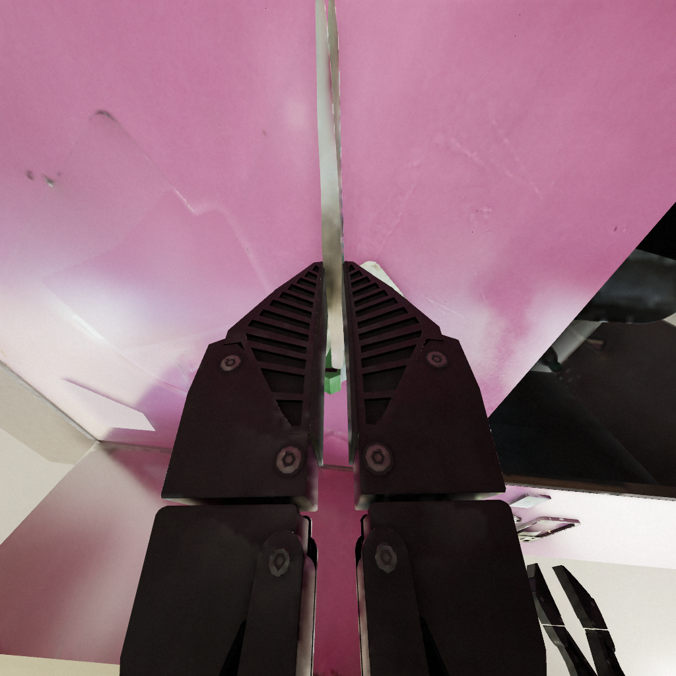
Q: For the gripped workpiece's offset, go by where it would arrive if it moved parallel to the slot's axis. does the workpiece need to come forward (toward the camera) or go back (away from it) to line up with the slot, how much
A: back, 7.1 mm

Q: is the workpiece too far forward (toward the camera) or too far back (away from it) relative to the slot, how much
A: too far forward, 7.1 mm

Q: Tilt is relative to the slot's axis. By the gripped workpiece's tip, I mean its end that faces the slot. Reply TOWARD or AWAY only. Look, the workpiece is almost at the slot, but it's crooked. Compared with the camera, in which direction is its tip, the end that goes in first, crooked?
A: AWAY

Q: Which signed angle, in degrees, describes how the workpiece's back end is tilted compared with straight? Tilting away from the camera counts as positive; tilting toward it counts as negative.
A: -15°

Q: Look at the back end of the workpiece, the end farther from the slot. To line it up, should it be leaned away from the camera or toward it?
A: Away

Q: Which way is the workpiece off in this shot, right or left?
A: It's off to the right.
